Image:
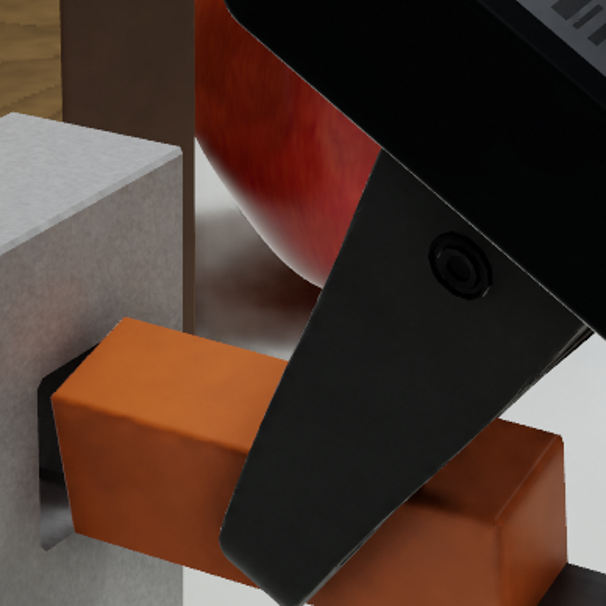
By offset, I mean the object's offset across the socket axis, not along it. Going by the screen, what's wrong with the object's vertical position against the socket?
It's high

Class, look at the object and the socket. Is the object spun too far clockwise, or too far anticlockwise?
anticlockwise

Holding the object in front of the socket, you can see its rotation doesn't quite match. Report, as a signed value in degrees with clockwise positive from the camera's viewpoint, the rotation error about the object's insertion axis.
-15 degrees

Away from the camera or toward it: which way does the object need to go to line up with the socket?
away

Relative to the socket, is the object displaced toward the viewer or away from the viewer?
Toward the viewer

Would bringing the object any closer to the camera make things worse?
Yes
